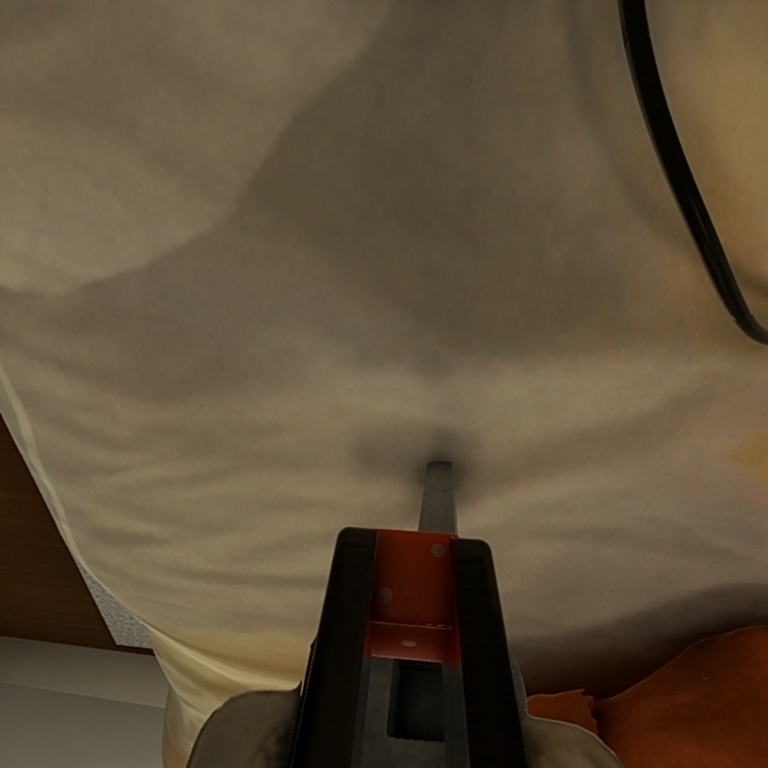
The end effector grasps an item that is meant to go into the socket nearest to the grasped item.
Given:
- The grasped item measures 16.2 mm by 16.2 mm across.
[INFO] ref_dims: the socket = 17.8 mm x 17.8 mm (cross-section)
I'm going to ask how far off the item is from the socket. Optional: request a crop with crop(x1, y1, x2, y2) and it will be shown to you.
crop(280, 488, 560, 768)
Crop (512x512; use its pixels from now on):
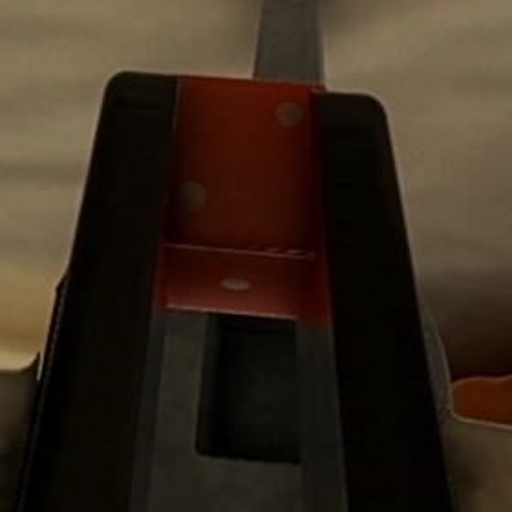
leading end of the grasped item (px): x=237, y=231
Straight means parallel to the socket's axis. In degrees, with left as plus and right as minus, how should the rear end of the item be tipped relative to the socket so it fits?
+8°
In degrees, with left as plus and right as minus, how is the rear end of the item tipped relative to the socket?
-8°
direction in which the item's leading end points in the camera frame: [0.01, 0.75, 0.66]
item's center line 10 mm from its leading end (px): x=240, y=185
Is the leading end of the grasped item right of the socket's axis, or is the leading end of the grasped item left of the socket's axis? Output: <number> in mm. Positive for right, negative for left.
1
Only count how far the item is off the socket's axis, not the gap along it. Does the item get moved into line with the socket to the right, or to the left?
left
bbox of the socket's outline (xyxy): [192, 298, 347, 468]
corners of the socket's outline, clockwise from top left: x=208, y=298, x=344, y=303, x=347, y=468, x=192, y=456
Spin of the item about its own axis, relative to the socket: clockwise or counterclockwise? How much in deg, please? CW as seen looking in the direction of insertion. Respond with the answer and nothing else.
2° counterclockwise
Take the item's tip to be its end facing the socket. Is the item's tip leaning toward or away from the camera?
It's leaning away from the camera.
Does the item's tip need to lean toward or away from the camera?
It needs to lean toward the camera.
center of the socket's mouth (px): x=272, y=376
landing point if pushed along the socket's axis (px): x=277, y=374
